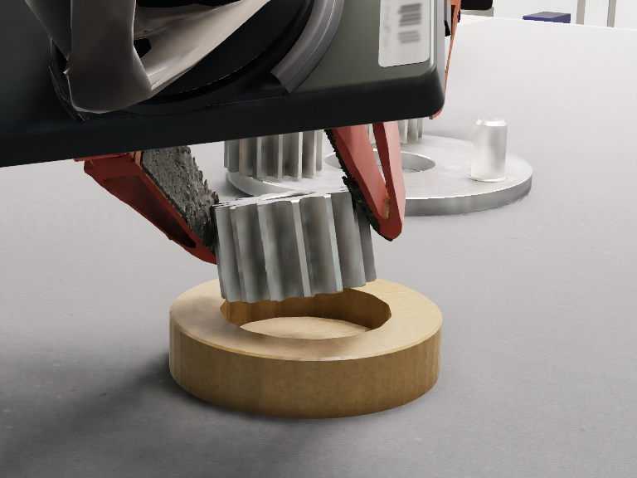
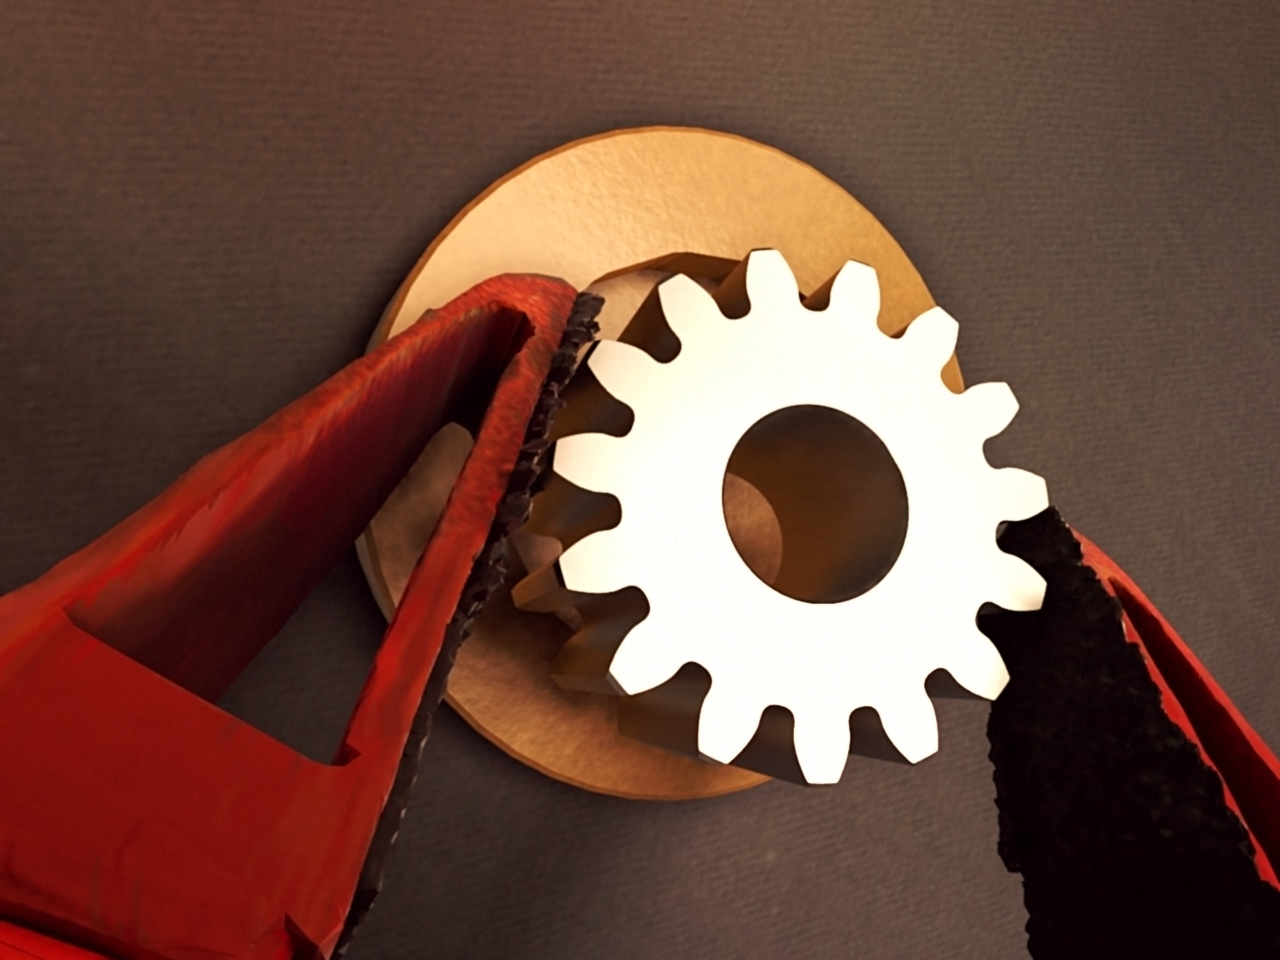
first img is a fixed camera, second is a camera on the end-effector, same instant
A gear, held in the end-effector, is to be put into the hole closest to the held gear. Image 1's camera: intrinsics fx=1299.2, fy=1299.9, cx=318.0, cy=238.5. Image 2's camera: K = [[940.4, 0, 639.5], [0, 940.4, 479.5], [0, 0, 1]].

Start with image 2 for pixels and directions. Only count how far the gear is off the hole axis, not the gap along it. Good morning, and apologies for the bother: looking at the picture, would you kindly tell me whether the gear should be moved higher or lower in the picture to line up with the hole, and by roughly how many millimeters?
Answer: Higher, by 8.3 mm
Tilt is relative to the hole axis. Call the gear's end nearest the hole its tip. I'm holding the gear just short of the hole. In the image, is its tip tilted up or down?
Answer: Down
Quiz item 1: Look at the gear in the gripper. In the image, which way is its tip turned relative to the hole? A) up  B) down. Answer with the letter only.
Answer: B
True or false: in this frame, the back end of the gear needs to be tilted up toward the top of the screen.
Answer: False
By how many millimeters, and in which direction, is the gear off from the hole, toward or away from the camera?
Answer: 3.0 mm toward the camera
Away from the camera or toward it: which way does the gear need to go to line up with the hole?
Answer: away
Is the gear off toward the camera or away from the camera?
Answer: toward the camera
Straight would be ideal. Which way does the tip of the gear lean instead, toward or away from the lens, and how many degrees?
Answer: Away from the lens, 8°
